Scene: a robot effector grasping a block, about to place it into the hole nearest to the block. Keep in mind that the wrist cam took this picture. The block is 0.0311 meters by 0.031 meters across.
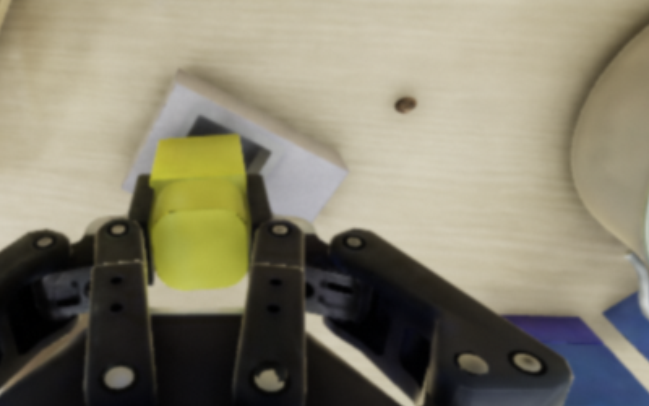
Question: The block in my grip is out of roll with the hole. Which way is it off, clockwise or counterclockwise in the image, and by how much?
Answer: Counterclockwise, by 32°.
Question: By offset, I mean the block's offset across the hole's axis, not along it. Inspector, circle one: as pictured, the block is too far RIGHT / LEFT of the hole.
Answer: Left
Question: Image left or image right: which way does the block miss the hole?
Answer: Image left
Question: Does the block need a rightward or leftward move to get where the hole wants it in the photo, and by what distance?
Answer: Rightward, 6 mm
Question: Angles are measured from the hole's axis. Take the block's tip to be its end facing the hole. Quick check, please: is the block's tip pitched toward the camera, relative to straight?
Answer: No
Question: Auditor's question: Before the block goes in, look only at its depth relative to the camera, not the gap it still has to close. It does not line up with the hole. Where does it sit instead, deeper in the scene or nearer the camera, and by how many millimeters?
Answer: Deeper in the scene, 2 mm
